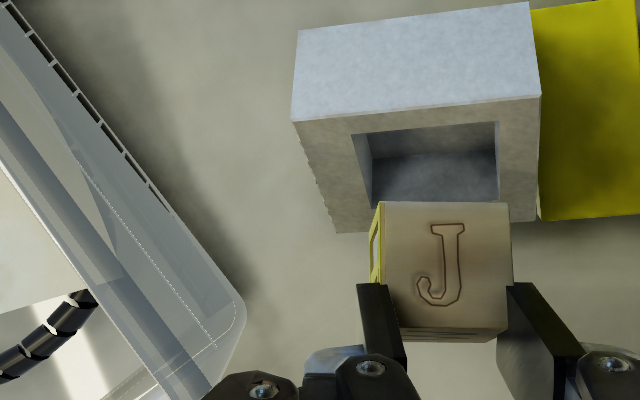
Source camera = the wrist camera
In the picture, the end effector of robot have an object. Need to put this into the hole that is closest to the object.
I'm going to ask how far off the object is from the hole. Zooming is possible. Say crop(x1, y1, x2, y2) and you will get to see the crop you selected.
crop(230, 40, 550, 360)
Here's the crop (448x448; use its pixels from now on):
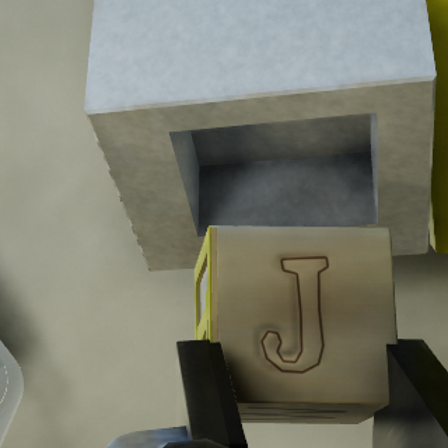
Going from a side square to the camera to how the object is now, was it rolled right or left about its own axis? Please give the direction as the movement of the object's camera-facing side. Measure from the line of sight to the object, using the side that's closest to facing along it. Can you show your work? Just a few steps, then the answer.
Across its leading end, its midline runs from (200, 248) to (370, 250)
Square to the camera, that would run from (200, 252) to (372, 247)
So it's rolled about 9° right
Answer: right
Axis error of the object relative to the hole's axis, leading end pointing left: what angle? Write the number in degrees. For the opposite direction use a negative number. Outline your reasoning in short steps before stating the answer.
Leading end at (285, 249)
20 mm back along its center line: (289, 361)
If it were straight, that would be at (288, 351)
The difference has a component of 0.2 px right
At about 5.93 px/mm, that's 0.2 / 5.93 = 0.0 mm
Its back end leans asin(0.0 / 20) = 0° that way
Answer: 0
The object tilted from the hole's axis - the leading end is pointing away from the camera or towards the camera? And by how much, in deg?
15 degrees towards
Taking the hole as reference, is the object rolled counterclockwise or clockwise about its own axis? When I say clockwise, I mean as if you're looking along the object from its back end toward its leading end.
clockwise
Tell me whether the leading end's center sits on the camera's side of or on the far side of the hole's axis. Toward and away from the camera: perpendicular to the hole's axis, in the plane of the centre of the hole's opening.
far side
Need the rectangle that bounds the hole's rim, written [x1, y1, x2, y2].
[166, 112, 379, 236]
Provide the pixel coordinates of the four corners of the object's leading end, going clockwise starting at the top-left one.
(206, 224), (390, 226), (352, 271), (194, 269)
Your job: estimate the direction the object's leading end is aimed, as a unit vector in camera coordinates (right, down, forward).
[0.01, -0.95, 0.30]
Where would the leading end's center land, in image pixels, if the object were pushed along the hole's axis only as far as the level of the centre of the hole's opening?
(283, 189)
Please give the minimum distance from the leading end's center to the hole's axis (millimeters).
3.1
